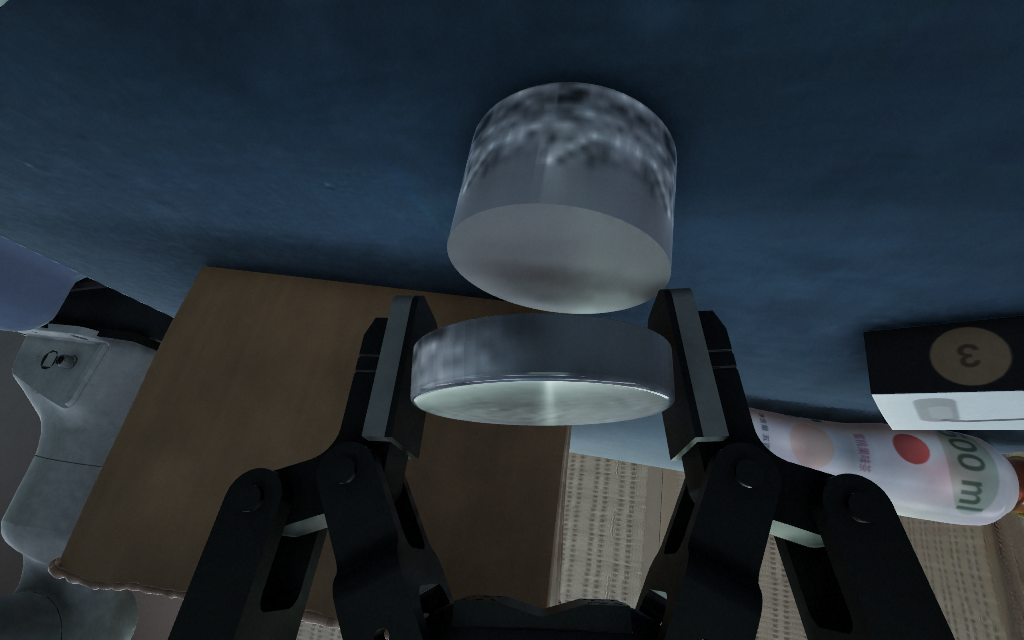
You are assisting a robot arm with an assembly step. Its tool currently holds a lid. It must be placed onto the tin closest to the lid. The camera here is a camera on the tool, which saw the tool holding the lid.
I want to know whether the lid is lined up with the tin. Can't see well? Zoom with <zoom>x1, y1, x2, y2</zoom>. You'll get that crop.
<zoom>390, 90, 780, 480</zoom>
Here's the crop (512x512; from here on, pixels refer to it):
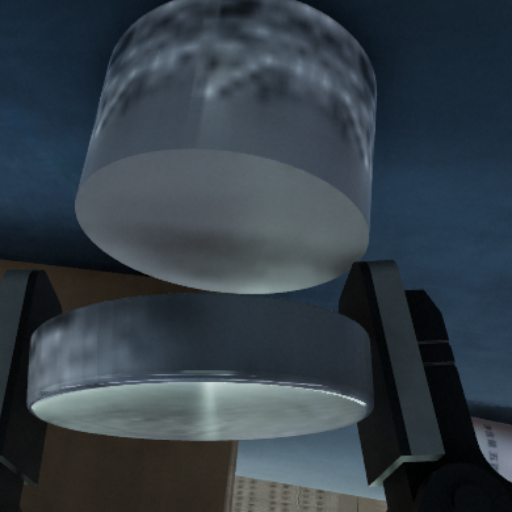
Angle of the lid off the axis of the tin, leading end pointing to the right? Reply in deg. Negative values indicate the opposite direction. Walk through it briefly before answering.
Leading end at (197, 352)
10 mm back along its center line: (197, 405)
If it were straight, that would be at (189, 405)
The difference has a component of 8.4 px to the right
At about 5.52 px/mm, that's 8.4 / 5.52 = 1.5 mm
Its back end leans asin(1.5 / 10) = 9° that way, so its leading end points to the left
Answer: -9
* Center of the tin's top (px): (216, 236)
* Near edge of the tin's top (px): (230, 150)
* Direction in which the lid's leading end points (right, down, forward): [0.01, -0.94, 0.35]
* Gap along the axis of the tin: 24.7 mm
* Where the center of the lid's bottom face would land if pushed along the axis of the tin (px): (214, 236)
